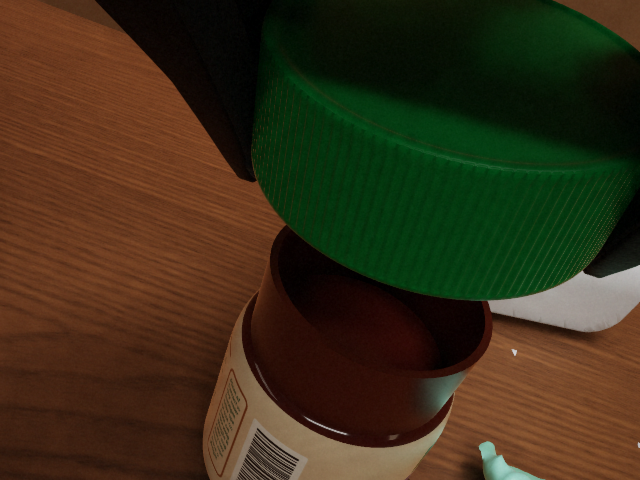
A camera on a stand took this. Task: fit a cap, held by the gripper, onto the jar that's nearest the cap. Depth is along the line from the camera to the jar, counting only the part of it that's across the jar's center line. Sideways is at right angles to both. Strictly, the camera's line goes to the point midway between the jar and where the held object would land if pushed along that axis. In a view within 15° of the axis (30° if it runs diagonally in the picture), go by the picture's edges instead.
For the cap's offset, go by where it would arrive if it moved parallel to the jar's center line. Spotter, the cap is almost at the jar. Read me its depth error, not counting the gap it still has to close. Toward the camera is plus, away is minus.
+12.6 mm

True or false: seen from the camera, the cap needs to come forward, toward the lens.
False

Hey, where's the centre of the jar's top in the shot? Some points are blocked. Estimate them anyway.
[383, 281]

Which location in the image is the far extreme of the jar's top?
[410, 225]

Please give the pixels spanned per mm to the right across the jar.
4.0

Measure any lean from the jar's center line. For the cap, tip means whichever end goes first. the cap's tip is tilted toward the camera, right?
no

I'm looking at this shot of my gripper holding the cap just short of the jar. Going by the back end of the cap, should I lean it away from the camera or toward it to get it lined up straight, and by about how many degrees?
Away from the camera, 9°

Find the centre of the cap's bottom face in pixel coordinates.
[428, 163]

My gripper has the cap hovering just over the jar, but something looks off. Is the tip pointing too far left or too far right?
Too far right.

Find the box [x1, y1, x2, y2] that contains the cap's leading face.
[252, 72, 606, 301]

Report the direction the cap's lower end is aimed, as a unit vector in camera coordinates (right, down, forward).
[-0.13, 0.70, 0.70]

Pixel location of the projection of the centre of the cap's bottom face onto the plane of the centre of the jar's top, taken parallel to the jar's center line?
[359, 306]

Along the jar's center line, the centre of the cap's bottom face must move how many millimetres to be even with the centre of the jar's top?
40.1 mm

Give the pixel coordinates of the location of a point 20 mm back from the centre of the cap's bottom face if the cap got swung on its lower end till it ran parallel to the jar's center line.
[475, 66]

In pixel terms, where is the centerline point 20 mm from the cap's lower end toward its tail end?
[459, 68]
